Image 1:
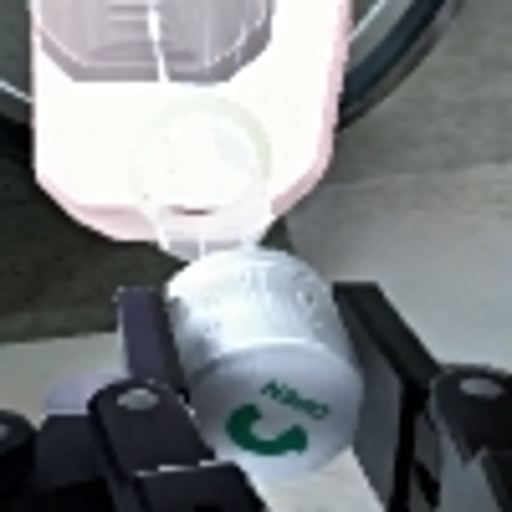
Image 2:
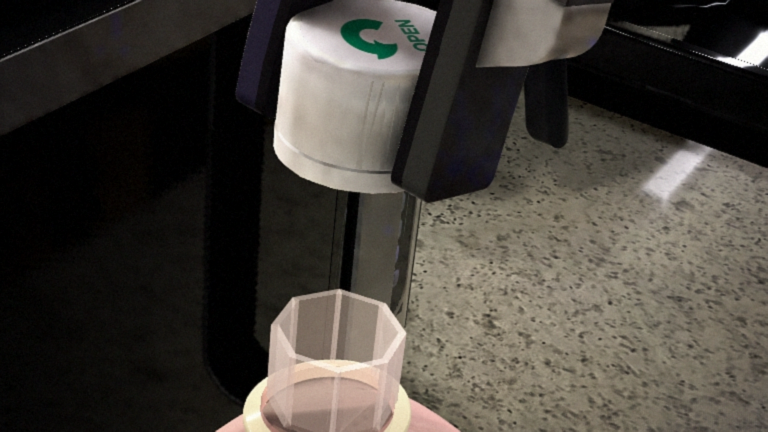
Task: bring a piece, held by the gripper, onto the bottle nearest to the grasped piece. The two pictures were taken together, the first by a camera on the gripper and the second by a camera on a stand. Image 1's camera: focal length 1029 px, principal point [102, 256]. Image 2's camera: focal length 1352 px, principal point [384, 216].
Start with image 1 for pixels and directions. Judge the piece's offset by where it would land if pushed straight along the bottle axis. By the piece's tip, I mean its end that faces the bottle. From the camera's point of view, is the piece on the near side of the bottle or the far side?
The near side.
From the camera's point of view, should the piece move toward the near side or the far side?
Toward the far side.
